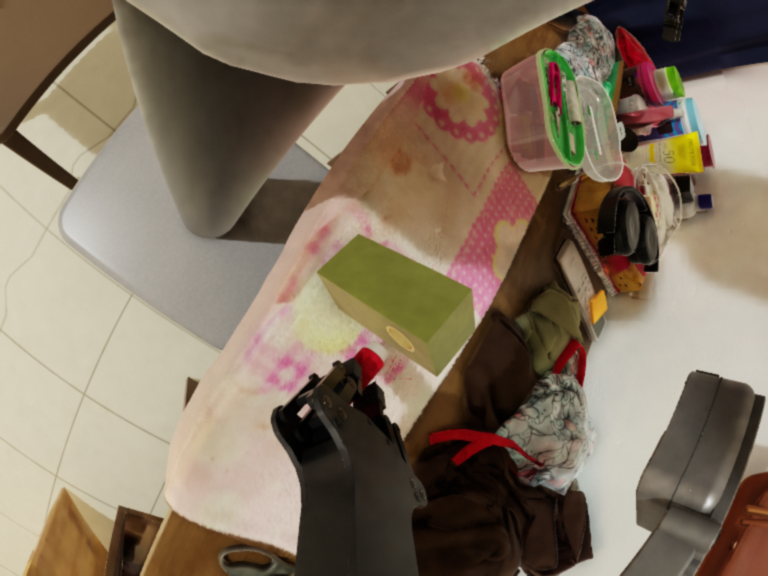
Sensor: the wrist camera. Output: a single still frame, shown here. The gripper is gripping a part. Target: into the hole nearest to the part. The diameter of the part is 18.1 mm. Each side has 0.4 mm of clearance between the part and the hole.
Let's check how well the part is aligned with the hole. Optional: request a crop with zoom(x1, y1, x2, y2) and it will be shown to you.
zoom(320, 310, 420, 410)
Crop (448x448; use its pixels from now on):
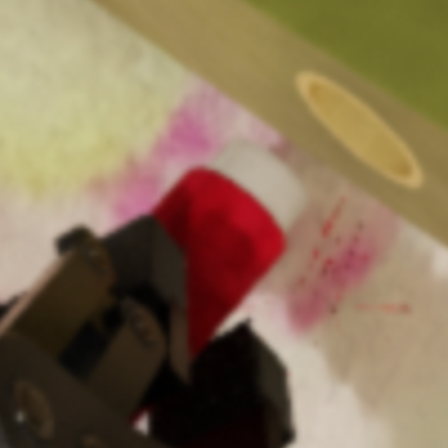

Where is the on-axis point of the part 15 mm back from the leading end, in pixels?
(203, 248)

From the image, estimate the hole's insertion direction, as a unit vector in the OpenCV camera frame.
[0.66, -0.67, 0.33]

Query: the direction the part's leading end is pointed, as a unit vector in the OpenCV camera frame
[0.61, -0.64, 0.47]

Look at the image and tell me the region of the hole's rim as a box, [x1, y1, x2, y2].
[307, 82, 411, 177]

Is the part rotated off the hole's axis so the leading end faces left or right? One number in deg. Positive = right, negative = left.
-2

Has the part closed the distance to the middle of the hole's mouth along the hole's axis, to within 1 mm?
no

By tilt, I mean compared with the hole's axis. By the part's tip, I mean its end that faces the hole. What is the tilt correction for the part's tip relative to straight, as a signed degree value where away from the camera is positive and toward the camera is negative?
-9°

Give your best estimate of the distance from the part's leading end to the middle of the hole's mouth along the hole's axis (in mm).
10 mm

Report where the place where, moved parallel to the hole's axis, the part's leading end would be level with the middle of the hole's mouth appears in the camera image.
(317, 121)

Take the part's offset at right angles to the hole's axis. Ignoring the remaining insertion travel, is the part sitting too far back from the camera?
Yes.

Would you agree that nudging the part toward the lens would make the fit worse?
No

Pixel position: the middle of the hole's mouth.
(359, 130)

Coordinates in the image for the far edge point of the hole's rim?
(347, 142)
